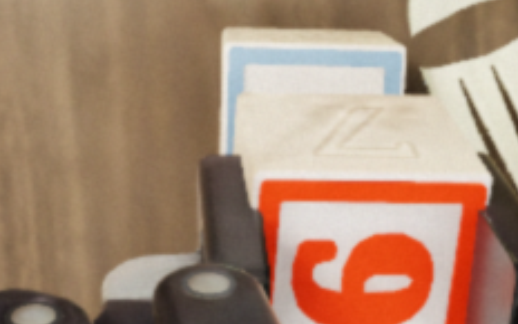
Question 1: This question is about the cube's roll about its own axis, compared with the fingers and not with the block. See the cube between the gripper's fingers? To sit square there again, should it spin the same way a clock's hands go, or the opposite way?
It should spin the opposite way to a clock's hands, by 2°.

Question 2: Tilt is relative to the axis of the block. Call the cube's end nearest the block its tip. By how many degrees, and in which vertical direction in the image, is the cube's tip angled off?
13° up

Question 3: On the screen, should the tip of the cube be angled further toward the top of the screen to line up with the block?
No

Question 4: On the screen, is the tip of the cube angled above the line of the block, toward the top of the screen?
Yes

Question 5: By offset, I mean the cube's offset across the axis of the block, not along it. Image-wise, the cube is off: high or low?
Low

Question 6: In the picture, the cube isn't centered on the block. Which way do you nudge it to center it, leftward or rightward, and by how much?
Leftward, 1.3 mm

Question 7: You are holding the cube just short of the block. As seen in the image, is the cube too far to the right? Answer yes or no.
Yes

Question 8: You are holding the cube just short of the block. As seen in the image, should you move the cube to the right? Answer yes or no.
No

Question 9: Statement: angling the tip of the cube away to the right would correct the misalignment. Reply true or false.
true

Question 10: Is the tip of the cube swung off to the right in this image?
No.

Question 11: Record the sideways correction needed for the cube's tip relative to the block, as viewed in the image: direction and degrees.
Right, 3°
